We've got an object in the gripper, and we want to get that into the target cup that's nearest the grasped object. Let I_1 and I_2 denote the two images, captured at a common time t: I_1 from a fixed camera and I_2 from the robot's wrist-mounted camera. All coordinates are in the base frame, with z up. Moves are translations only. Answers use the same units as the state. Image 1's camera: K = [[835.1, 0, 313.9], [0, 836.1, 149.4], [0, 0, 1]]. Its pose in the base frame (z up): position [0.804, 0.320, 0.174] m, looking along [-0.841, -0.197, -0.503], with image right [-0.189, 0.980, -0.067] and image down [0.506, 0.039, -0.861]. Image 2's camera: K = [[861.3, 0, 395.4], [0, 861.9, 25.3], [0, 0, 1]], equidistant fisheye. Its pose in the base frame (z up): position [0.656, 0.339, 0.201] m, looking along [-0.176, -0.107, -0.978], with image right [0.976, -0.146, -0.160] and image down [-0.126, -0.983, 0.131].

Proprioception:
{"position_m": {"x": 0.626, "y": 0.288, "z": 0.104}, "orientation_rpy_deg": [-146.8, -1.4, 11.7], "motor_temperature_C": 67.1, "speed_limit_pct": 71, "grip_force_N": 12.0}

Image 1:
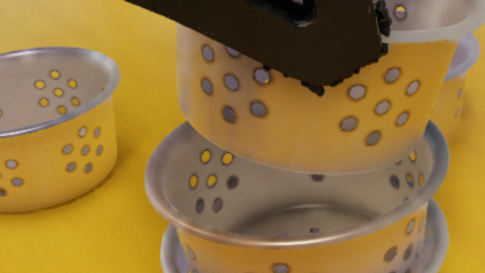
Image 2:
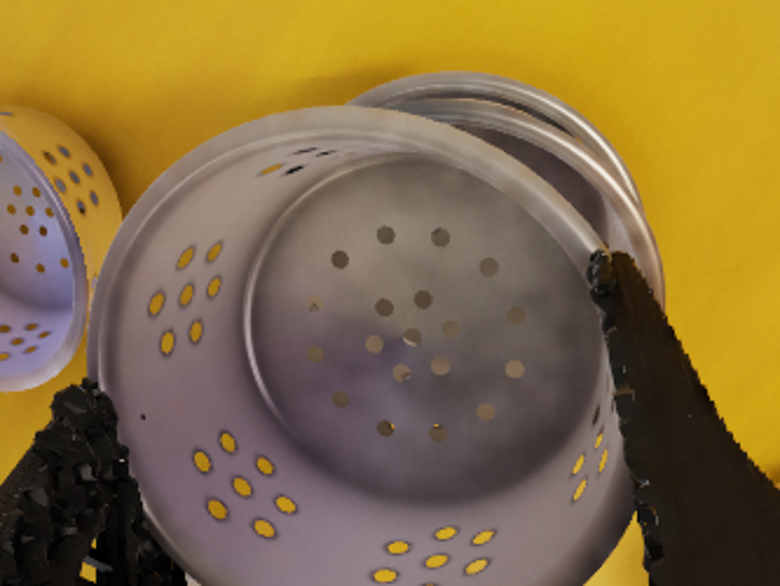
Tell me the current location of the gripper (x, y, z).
{"x": 0.626, "y": 0.288, "z": 0.104}

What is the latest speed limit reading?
71%

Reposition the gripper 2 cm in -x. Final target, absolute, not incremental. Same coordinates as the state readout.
{"x": 0.606, "y": 0.288, "z": 0.104}

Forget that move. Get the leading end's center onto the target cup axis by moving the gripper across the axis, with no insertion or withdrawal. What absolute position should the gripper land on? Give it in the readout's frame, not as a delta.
{"x": 0.630, "y": 0.287, "z": 0.104}
